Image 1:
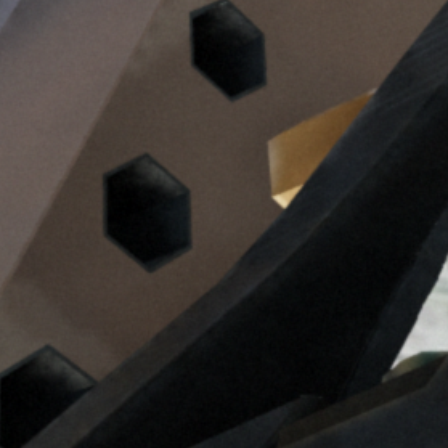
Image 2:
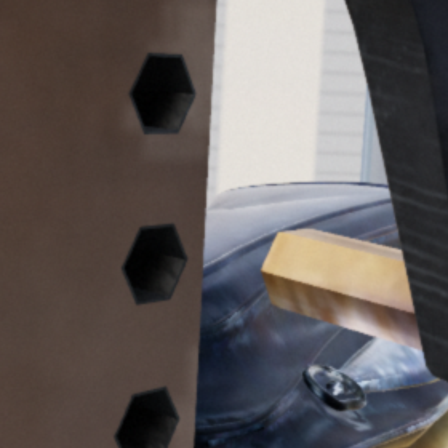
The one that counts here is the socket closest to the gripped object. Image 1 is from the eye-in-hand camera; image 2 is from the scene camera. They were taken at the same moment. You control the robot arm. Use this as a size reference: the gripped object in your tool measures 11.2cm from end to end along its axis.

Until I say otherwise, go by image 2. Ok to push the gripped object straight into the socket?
Not yet. Shift the gripped object 4 mm down in the image and 1 mm farther from the camera. Then push it straight in.
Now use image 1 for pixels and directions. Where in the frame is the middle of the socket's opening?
(148,212)
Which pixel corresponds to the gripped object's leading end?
(299,179)
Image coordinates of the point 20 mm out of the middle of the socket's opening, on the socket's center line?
(278,158)
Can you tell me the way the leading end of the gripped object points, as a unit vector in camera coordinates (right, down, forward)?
[-0.77, 0.37, 0.52]
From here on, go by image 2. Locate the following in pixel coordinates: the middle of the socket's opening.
(155,263)
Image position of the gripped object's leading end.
(283,264)
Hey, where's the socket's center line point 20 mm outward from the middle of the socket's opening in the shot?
(258,288)
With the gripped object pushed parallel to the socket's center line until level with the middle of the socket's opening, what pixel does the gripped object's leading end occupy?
(154,236)
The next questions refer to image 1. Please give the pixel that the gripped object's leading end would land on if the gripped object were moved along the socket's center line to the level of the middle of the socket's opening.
(136,244)
